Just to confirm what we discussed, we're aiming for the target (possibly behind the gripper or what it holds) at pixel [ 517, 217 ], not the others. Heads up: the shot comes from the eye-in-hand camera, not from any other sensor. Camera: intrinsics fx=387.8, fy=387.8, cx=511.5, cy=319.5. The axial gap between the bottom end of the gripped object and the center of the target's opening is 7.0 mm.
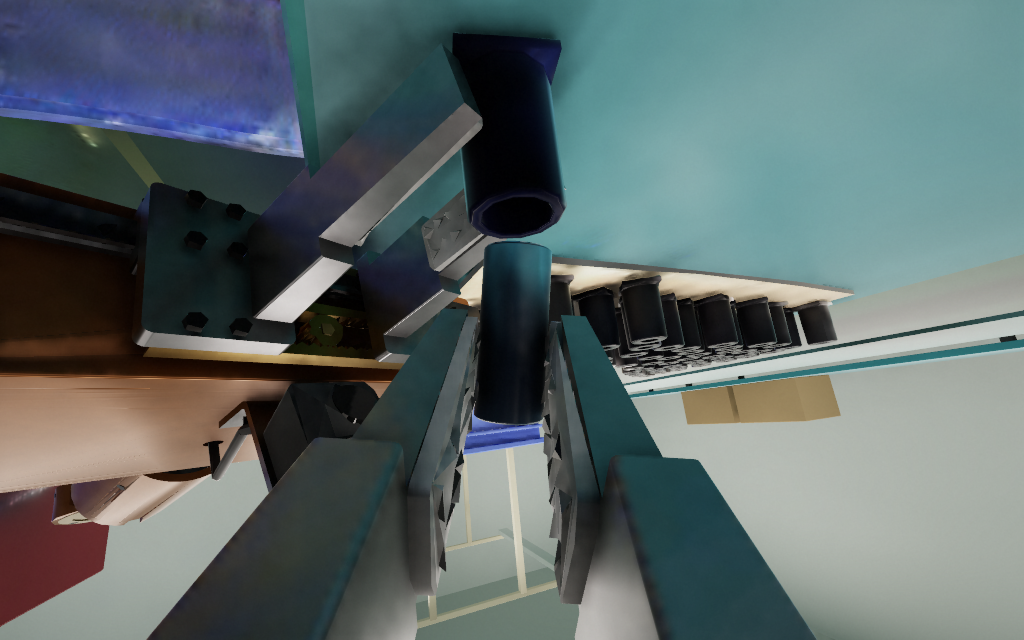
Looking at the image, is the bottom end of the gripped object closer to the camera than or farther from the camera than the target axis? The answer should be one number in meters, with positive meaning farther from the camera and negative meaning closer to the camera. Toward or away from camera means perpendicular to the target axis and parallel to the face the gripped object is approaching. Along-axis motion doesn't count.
-0.0011
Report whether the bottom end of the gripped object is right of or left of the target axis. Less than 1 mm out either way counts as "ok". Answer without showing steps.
ok
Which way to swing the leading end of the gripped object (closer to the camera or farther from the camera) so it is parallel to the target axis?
Farther
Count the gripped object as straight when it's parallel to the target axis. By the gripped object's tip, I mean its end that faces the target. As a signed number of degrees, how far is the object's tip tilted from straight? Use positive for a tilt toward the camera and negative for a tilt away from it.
+10°
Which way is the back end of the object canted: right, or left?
It's canted left.
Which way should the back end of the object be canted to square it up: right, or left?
It should be canted right.
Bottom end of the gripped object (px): x=518, y=249
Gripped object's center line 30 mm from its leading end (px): x=508, y=412
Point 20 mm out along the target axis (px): x=528, y=317
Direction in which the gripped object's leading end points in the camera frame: [0.06, -1.00, 0.06]
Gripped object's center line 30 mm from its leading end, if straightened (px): x=537, y=414
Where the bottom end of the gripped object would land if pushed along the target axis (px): x=514, y=215
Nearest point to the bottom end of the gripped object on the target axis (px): x=521, y=251
